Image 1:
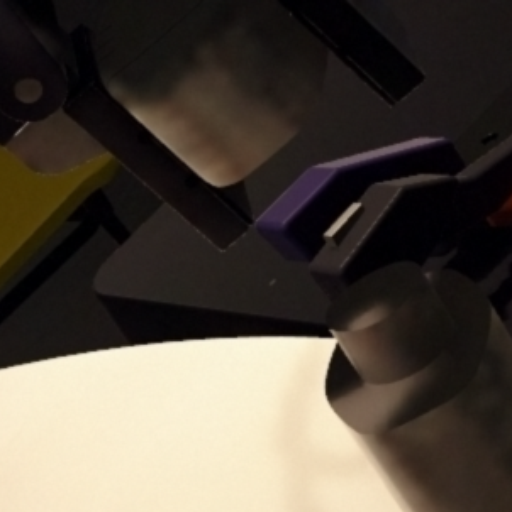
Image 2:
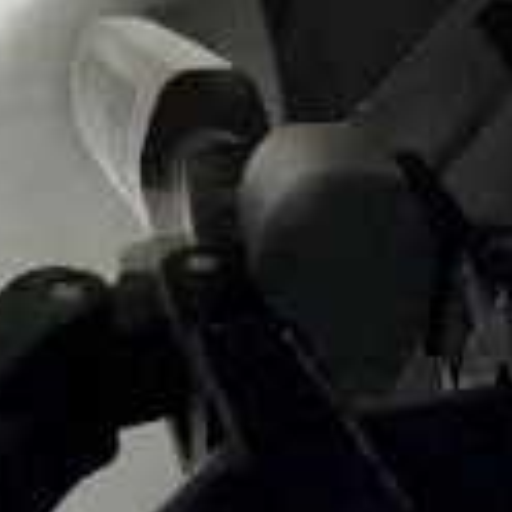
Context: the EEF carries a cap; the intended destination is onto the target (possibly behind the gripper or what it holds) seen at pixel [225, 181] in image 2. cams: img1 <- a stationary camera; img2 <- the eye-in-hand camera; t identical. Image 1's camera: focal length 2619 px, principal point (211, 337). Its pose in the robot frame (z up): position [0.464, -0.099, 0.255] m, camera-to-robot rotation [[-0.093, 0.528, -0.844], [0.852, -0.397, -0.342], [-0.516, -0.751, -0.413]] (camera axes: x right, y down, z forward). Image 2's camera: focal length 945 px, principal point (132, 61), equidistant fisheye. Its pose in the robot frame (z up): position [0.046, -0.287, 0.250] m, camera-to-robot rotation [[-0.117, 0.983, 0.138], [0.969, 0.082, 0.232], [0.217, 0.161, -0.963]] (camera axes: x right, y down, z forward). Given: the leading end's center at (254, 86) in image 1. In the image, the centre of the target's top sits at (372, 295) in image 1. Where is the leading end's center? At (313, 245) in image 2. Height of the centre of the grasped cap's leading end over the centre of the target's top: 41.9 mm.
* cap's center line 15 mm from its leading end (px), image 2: (330, 290)
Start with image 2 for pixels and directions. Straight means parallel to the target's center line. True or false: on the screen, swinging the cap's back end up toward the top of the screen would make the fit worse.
False
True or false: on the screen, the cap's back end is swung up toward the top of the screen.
False
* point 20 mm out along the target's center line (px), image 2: (257, 211)
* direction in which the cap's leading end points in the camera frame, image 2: [-0.01, -0.29, 0.96]
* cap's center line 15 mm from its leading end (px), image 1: (189, 26)
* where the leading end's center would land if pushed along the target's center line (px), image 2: (235, 178)
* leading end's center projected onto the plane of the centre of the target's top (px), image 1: (384, 287)
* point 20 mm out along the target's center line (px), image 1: (311, 201)
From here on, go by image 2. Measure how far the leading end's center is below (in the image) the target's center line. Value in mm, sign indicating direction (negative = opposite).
-0.6
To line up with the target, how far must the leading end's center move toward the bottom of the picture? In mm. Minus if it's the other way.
0.6
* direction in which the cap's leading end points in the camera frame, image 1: [0.67, 0.57, 0.47]
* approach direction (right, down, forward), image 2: [-0.22, -0.16, 0.96]
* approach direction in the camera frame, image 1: [0.52, 0.75, 0.41]
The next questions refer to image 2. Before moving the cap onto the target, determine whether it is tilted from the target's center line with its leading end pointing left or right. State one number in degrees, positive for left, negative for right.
-12
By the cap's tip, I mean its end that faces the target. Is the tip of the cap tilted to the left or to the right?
The tip is tilted to the right.
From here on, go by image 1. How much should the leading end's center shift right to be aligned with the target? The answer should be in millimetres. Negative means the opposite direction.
-2.3
